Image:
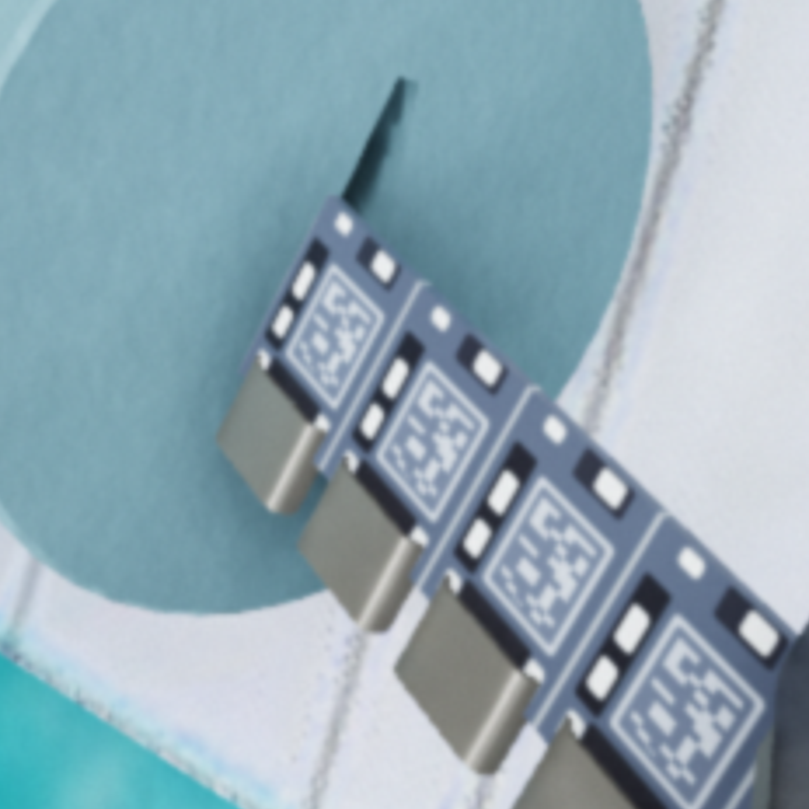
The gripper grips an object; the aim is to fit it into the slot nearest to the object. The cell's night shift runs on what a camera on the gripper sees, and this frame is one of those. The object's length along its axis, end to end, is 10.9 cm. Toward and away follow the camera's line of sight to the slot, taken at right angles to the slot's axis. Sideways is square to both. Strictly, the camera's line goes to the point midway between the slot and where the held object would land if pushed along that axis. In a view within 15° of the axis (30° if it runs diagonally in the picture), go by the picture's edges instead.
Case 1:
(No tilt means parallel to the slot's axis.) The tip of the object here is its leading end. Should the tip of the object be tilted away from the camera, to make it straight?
Yes
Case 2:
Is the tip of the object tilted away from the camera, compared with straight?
No
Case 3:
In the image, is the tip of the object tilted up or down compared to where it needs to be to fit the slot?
up
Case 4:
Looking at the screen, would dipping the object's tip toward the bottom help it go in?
Yes
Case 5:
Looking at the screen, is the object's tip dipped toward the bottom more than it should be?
No
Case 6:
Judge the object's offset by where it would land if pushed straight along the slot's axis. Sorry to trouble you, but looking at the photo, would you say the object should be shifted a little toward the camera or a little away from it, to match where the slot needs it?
away
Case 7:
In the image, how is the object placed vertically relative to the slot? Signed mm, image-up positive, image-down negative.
-8.6 mm
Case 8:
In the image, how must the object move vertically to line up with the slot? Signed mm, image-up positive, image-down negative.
+8.6 mm
